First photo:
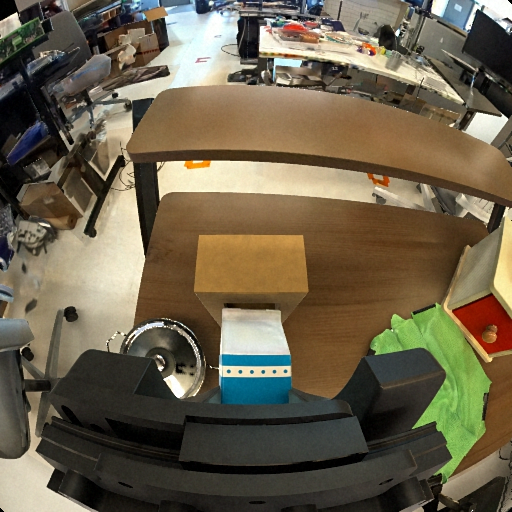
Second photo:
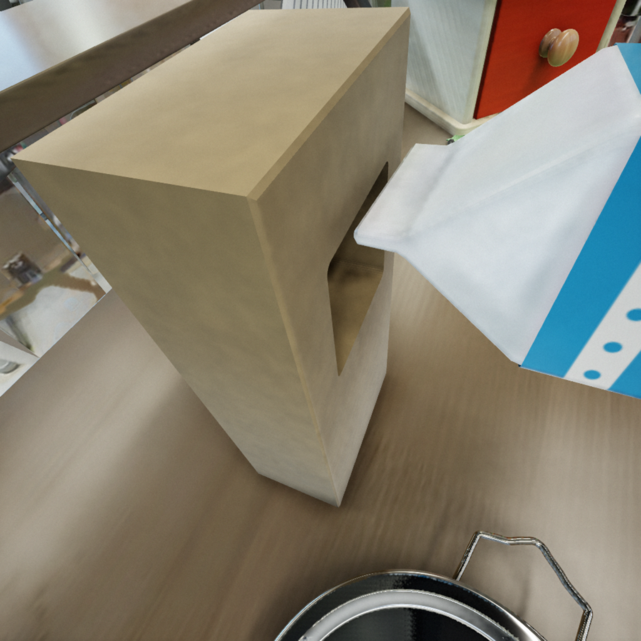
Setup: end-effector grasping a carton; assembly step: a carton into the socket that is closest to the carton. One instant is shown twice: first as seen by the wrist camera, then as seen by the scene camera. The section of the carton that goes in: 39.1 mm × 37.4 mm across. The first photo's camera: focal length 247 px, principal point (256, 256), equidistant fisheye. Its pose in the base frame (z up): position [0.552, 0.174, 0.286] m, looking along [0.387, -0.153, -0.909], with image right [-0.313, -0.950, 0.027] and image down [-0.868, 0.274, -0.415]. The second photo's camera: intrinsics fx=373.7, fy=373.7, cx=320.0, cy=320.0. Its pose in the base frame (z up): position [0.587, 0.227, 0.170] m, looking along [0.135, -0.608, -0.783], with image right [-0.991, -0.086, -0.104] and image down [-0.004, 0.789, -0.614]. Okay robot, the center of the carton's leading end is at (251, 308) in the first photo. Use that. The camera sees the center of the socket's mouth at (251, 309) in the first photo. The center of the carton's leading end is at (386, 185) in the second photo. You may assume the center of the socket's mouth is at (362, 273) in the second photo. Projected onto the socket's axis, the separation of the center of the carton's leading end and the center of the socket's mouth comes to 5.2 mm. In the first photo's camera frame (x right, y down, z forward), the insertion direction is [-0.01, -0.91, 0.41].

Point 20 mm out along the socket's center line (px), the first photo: (251, 335)
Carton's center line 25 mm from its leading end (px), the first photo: (251, 347)
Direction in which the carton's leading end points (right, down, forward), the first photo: [-0.01, -0.91, 0.41]
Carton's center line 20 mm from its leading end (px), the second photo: (497, 201)
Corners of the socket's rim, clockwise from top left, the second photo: (388, 156), (383, 273), (338, 378), (324, 272)
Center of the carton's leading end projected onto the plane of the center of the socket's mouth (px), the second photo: (360, 182)
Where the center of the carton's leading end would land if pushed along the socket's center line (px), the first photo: (251, 301)
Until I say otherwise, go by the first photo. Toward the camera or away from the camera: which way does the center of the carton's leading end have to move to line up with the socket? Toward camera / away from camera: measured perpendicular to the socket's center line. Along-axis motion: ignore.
Away
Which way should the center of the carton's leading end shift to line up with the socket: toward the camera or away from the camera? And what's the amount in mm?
Away, 25 mm
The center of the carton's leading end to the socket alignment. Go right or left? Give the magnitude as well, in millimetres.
0 mm
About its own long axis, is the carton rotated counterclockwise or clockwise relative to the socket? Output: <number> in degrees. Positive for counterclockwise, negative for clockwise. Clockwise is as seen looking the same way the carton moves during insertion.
-7
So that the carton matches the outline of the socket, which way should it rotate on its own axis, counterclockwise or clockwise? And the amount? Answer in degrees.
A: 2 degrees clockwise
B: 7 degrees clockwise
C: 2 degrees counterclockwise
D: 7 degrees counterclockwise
D
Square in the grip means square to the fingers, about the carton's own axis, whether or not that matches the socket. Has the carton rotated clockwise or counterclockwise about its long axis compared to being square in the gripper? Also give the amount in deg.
Clockwise, 8 degrees
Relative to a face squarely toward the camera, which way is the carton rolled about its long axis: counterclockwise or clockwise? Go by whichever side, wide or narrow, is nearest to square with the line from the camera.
Clockwise
